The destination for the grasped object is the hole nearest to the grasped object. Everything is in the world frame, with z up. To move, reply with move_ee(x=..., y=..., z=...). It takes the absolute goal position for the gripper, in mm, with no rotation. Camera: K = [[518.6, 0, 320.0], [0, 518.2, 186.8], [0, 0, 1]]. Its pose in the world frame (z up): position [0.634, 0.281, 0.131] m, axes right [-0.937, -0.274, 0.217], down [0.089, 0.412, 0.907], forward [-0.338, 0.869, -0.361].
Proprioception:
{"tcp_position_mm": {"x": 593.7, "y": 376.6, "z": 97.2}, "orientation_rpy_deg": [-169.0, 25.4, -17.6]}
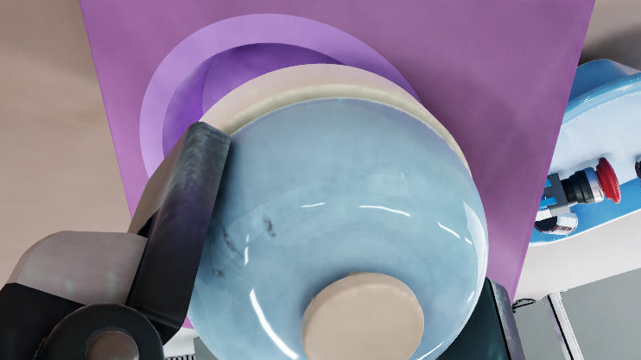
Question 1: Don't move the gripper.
move_ee(x=593.7, y=376.6, z=97.2)
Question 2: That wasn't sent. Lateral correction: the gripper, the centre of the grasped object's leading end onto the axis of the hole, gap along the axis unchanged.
move_ee(x=604.0, y=381.9, z=93.0)
